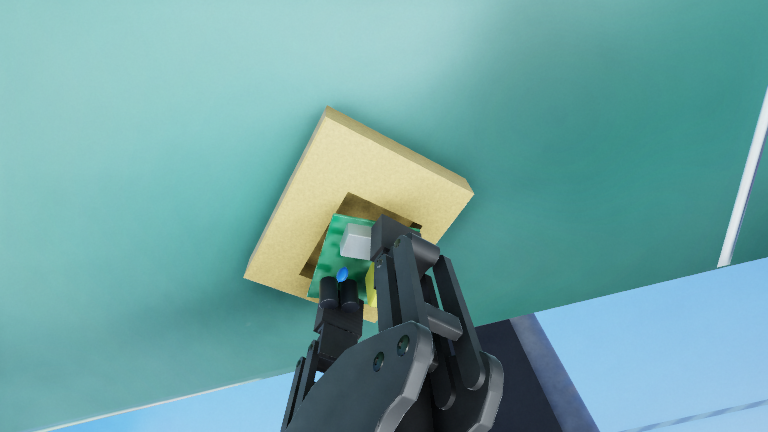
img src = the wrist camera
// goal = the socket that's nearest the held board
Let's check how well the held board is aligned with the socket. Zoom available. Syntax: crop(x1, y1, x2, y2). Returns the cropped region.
crop(260, 150, 520, 410)
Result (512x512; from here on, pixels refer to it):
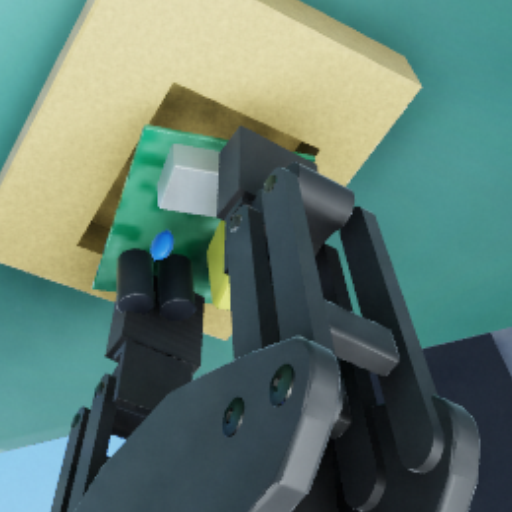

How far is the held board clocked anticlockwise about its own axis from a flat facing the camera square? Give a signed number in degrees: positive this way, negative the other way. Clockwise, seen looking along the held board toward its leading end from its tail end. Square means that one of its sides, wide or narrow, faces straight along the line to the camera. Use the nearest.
-21
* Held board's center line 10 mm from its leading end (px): x=201, y=258
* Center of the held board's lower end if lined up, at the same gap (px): x=197, y=224

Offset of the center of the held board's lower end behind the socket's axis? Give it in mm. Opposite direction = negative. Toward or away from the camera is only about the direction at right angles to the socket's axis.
-0.3

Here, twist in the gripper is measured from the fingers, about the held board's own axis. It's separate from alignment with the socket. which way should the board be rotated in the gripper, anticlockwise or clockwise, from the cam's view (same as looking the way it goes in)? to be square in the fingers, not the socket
clockwise
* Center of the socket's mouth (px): x=195, y=198
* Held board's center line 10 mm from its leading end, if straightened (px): x=199, y=254

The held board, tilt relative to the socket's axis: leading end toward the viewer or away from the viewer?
Toward

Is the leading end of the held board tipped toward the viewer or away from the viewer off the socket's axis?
Toward
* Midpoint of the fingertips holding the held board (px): x=211, y=234

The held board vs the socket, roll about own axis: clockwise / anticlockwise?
Anticlockwise

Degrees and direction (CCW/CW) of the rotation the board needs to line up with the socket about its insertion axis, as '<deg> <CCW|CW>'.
12 CW
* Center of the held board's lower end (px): x=198, y=223

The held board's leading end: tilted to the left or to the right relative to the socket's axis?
Left

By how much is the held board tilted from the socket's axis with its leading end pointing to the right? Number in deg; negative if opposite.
-2
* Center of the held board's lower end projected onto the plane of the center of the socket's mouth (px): x=196, y=197
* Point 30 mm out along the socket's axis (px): x=200, y=291
